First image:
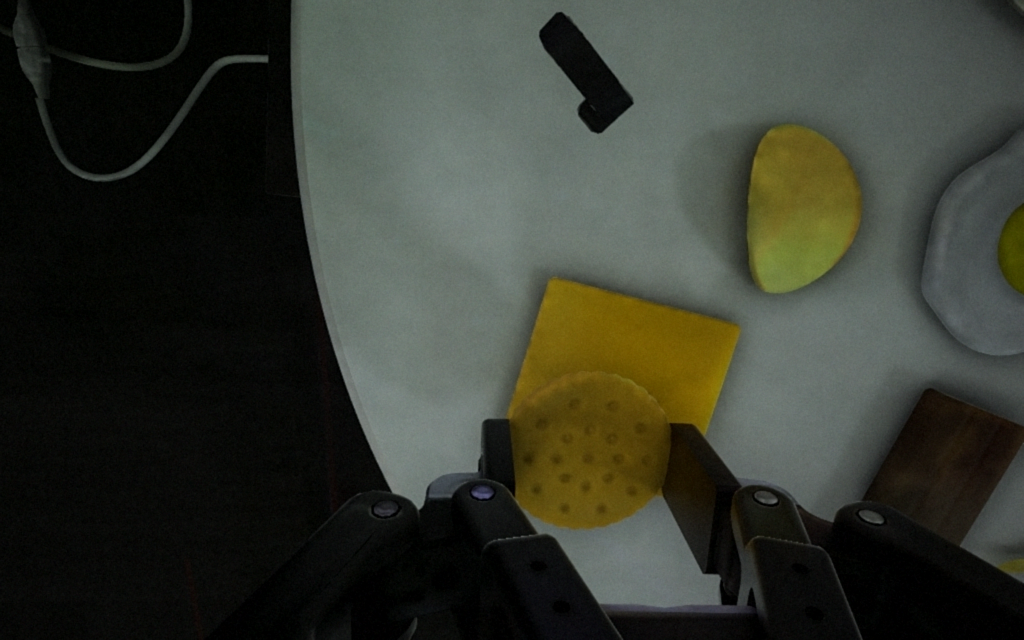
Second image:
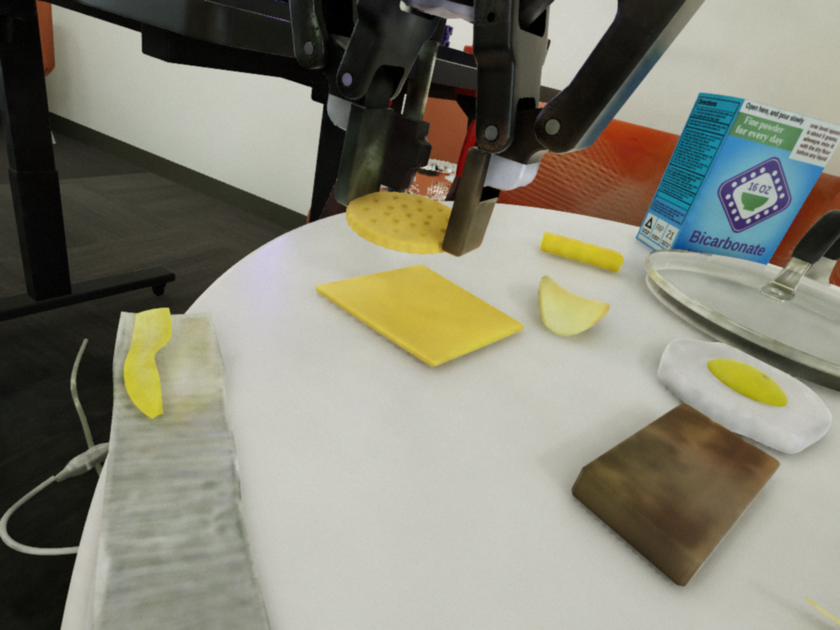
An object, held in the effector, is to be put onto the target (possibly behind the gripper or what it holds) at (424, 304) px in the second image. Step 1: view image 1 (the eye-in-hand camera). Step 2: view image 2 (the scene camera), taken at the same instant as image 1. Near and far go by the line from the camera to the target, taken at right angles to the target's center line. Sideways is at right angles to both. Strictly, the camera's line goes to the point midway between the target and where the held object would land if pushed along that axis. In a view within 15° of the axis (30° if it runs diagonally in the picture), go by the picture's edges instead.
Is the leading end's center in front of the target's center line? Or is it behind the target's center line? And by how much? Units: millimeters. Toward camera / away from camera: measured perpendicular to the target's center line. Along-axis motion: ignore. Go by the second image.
2 mm behind

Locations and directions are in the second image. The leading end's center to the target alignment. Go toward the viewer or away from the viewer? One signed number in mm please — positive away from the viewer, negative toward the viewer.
-2

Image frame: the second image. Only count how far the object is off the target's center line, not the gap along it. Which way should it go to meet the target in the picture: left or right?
Right

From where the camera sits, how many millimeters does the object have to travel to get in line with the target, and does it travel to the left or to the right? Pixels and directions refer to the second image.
15 mm, to the right

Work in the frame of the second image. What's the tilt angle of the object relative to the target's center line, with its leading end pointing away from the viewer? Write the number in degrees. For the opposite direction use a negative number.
7

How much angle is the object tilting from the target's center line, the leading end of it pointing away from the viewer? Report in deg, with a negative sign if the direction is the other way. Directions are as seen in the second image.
7

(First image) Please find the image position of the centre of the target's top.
[616, 395]

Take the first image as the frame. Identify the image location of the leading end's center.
[584, 449]

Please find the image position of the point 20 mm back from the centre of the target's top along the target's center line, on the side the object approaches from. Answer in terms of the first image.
[628, 418]

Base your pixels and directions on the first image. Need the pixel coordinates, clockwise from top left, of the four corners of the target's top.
[545, 274], [745, 325], [681, 505], [493, 461]

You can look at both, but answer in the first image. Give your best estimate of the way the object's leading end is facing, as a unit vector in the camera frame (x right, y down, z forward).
[-0.04, -0.35, 0.94]

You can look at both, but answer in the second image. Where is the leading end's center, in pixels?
[406, 225]

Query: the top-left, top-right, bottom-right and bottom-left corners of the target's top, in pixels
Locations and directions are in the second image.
[314, 283], [419, 263], [527, 324], [431, 366]

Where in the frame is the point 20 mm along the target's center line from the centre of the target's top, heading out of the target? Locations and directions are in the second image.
[435, 261]

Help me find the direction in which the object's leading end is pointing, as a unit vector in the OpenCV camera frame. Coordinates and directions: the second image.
[-0.19, 0.81, 0.56]

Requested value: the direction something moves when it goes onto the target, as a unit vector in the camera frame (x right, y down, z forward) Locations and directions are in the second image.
[-0.23, 0.86, 0.45]

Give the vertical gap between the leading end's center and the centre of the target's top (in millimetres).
31

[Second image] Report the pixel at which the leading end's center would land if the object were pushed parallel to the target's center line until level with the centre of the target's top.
[390, 294]

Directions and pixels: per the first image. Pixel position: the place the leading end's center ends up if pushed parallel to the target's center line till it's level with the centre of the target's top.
[572, 408]

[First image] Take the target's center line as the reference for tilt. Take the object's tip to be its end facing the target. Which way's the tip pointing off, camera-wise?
Toward the camera.

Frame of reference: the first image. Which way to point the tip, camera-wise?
Away from the camera.
